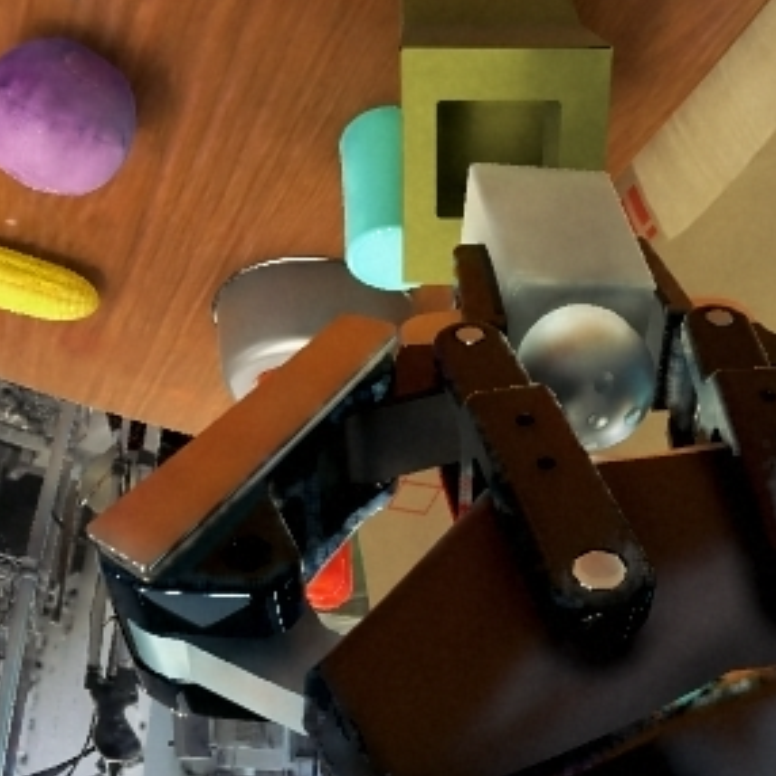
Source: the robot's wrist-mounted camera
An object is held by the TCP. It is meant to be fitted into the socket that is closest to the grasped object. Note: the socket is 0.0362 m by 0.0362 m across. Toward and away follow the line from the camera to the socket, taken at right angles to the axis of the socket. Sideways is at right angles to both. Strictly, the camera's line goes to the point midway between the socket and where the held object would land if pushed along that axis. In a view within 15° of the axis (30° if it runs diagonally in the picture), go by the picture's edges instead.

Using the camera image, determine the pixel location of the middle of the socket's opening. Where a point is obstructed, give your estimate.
(497, 160)
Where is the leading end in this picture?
(530, 232)
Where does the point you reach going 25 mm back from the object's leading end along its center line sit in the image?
(547, 276)
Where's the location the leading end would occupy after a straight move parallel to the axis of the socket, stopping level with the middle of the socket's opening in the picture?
(514, 184)
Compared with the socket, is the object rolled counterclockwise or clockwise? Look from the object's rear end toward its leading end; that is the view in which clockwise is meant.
clockwise
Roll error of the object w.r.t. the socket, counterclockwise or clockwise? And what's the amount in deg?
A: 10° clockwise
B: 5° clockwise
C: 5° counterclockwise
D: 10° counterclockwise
B
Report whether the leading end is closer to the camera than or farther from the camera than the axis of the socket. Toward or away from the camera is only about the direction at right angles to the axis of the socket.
farther
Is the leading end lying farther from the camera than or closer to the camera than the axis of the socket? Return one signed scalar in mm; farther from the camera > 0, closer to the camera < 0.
8.9
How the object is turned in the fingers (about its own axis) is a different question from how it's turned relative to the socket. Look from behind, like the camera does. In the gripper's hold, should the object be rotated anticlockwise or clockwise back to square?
It should be rotated anticlockwise by 6 degrees.
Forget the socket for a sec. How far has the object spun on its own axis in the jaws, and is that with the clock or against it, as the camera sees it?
6 degrees with the clock
